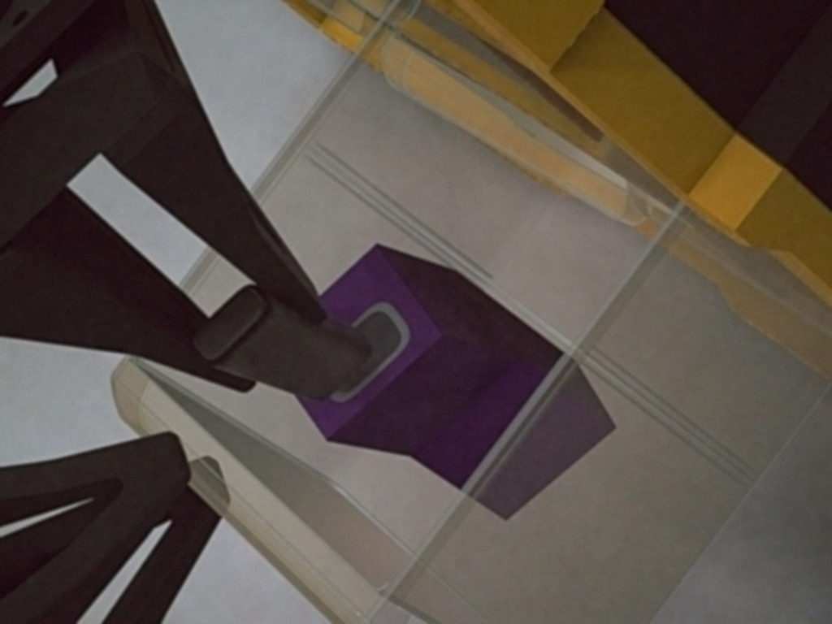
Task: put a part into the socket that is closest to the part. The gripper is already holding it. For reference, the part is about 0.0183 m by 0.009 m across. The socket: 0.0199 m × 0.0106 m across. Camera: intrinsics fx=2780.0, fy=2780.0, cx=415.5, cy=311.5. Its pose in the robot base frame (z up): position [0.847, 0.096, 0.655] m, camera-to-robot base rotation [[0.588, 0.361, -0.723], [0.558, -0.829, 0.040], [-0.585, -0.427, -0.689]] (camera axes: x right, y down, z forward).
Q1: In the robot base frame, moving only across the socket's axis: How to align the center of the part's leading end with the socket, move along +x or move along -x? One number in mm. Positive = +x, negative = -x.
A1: +0.6

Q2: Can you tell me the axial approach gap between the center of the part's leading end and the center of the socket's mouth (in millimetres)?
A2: 5.8 mm

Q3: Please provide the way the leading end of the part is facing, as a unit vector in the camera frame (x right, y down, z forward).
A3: [0.34, 0.16, 0.93]

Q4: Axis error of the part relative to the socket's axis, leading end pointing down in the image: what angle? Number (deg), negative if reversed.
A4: +3.0

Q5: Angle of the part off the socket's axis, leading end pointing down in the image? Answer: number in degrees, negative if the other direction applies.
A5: +3.0

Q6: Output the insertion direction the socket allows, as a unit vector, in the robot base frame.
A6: [-0.36, 0.17, -0.92]

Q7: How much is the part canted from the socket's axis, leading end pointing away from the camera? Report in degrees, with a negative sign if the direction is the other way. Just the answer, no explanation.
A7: +4.2

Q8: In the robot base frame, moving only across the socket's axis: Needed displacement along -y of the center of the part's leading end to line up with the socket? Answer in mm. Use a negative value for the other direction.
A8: -4.4

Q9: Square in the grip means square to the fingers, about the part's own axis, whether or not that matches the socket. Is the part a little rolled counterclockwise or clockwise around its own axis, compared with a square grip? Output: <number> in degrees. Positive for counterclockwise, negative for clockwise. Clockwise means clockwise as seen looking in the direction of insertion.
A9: +0.3

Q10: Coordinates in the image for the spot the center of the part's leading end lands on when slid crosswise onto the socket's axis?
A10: (349, 349)

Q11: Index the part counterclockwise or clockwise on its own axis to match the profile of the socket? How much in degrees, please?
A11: clockwise, 2.3°

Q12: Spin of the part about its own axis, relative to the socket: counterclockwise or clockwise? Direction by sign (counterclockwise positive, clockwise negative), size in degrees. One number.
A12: +2.3

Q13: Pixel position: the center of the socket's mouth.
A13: (361, 352)

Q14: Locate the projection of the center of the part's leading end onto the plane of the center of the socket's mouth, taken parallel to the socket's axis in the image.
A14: (350, 368)

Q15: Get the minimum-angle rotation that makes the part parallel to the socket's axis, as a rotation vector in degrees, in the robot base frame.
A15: [4, -3, -2]

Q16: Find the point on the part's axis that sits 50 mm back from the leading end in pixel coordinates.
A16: (246, 330)

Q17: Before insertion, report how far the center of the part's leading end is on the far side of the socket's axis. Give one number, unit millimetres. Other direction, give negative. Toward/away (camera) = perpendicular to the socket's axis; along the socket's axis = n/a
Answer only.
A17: +1.7

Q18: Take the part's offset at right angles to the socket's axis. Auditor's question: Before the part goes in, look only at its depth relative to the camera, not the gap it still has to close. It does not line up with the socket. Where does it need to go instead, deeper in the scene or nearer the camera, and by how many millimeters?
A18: Nearer the camera, 1.7 mm

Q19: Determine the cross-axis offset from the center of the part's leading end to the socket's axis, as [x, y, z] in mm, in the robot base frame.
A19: [0.6, 4.4, 0.6]

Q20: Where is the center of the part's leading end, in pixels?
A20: (338, 366)
